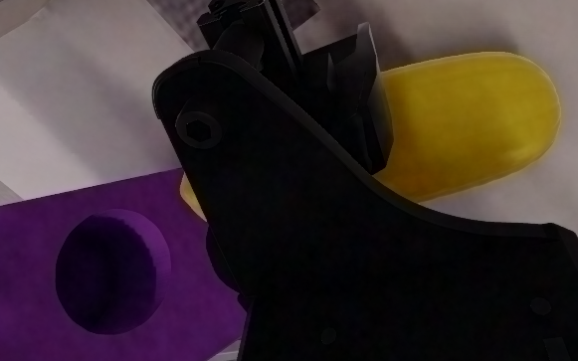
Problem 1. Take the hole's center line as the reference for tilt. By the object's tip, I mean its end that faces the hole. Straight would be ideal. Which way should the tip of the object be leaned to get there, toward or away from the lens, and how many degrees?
Away from the lens, 23.7°

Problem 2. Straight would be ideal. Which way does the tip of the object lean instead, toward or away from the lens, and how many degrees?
Toward the lens, 23.7°

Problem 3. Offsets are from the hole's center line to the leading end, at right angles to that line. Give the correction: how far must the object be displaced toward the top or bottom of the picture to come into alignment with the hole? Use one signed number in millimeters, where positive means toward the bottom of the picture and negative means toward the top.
+14.1 mm

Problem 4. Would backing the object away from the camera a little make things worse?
Yes

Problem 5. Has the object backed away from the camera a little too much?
Yes
